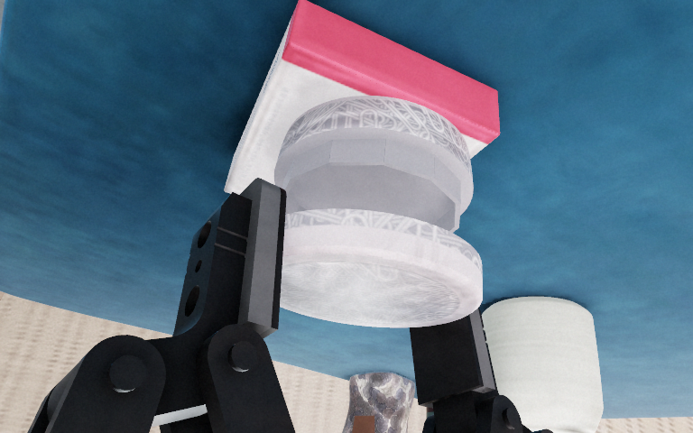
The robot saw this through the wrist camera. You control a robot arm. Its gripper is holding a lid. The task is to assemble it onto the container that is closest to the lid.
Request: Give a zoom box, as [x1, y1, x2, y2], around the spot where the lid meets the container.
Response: [160, 30, 560, 430]
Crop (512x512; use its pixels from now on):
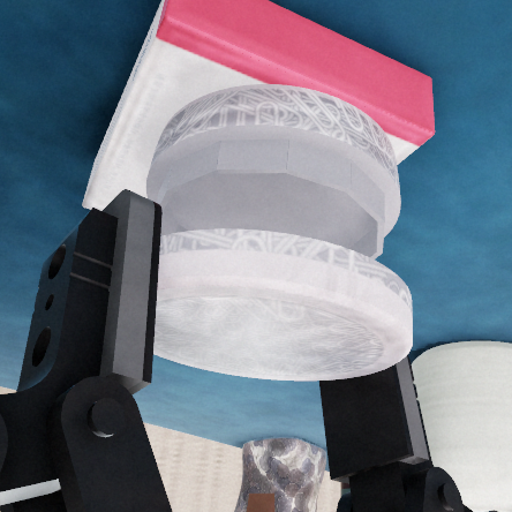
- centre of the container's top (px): [267, 237]
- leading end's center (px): [260, 297]
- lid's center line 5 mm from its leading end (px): [257, 320]
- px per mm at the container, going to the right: 4.2
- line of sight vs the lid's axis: 69 deg
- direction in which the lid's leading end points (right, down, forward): [0.12, -0.89, 0.45]
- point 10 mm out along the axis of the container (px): [264, 274]
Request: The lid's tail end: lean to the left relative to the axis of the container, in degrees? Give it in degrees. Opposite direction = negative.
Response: 0
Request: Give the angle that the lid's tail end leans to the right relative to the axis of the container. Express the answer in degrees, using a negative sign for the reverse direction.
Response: 0
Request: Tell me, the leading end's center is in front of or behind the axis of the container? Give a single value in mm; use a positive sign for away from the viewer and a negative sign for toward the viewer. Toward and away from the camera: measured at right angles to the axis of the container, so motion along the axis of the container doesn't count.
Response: -8
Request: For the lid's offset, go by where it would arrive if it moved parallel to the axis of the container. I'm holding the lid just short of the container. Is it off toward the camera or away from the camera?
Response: It's off toward the camera.
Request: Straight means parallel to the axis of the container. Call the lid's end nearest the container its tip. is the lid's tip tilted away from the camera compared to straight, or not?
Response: no
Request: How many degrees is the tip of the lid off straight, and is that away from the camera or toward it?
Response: 3°, toward the camera
